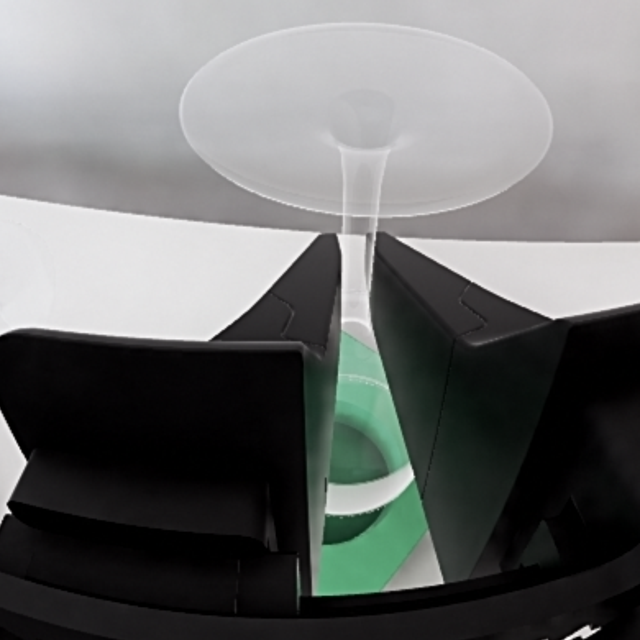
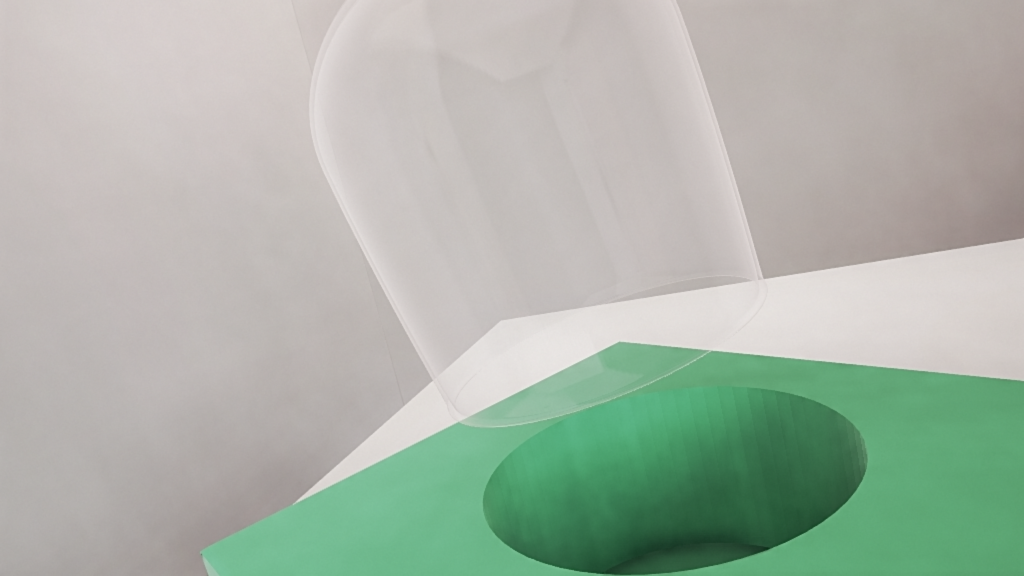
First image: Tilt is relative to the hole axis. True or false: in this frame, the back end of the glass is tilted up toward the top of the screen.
True
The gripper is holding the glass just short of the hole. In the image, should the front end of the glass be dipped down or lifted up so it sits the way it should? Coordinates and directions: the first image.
up
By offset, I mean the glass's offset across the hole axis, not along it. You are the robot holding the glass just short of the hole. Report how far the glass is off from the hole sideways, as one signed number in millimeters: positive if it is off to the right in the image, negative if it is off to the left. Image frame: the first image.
+5.9 mm
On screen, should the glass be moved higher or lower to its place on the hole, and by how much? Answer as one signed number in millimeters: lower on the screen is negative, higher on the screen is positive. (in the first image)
-6.5 mm
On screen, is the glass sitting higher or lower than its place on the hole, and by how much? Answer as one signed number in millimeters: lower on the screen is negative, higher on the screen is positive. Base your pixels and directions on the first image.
+6.5 mm
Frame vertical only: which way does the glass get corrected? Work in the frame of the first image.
Toward the bottom
